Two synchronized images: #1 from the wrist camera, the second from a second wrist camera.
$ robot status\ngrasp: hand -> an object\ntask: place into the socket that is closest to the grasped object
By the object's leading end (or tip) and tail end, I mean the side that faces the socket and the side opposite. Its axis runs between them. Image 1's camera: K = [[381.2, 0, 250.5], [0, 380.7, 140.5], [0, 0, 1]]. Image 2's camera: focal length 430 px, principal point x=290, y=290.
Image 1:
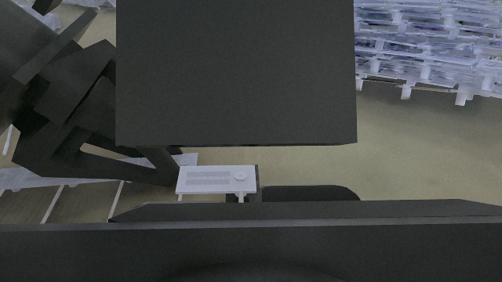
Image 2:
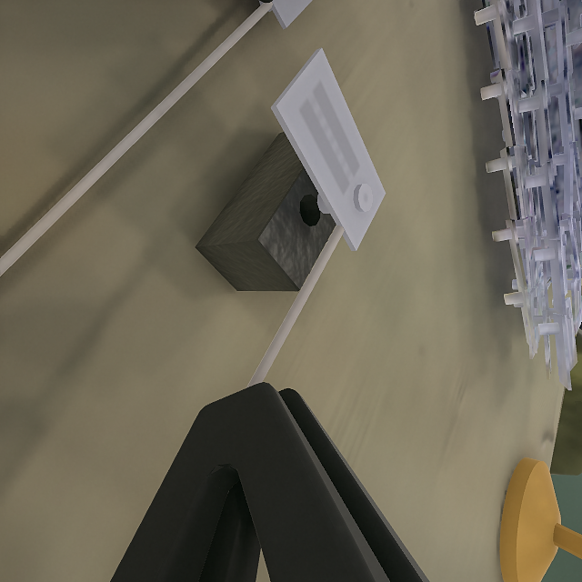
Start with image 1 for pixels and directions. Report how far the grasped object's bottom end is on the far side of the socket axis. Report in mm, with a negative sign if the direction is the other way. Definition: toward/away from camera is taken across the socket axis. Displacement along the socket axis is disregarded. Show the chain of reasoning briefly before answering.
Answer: Image 1: leading end at x=240, y=193, socket at x=241, y=201
Image 2: leading end at x=324, y=201, socket at x=310, y=210
Let g be the gap along the axis, d the offset away from image 1's camera, and s the offset to the right in image 1
s ≈ 0.2 mm
In image 1 it looks 4.2 mm out along the axis: 0.74 g + 0.68 d = 4.2
In image 2 it looks -1.6 mm across the axis (down is positive): -0.66 d + 0.75 s = -1.6
Solving: g = 3.2 mm, d = 2.7 mm
Answer: 2.7
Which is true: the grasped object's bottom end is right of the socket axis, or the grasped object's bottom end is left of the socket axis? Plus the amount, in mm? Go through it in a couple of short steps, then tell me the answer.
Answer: Leading end at x=240, y=193, socket at x=241, y=201
Gap along the axis ≈ 3.1 mm
Pushed straight in, it lands at x=241, y=197
Its miss has a component of 0.5 px right
Scale that way ≈ 1.95 px/mm
Offset = 0.5 / 1.95 = 0.3 mm
Answer: 0.3 mm right
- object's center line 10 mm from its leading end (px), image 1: x=240, y=178
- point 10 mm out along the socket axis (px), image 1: x=239, y=186
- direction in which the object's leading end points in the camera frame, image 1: [-0.01, 0.83, 0.56]
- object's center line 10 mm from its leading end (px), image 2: x=358, y=198
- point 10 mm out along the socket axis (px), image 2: x=341, y=205
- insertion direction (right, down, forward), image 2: [-0.72, -0.01, 0.70]
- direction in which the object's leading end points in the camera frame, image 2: [-0.76, -0.06, 0.64]
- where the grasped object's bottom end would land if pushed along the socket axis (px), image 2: x=315, y=203
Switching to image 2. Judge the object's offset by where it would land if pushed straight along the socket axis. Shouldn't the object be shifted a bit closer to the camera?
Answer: Yes
